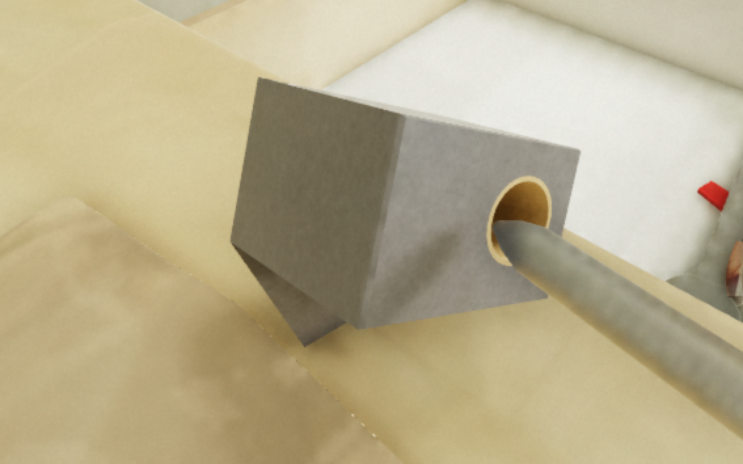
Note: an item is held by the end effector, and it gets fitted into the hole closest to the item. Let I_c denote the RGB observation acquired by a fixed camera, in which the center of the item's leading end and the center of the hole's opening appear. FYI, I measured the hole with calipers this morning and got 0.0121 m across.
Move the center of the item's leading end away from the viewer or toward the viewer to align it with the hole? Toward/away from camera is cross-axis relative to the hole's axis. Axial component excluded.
Away

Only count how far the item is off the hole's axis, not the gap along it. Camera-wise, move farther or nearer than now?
Farther

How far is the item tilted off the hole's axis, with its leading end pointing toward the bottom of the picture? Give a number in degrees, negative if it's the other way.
-9

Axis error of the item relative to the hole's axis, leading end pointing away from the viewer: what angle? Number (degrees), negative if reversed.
5

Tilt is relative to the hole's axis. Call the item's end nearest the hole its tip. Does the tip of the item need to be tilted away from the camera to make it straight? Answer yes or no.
no

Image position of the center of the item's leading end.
[497, 225]

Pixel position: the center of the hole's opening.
[521, 221]

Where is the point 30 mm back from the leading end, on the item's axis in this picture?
[684, 351]

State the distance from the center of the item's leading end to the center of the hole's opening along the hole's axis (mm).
4.7 mm

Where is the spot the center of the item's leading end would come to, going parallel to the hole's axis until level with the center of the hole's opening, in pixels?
[472, 216]

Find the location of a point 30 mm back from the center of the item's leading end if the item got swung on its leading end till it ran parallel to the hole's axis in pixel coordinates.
[712, 309]
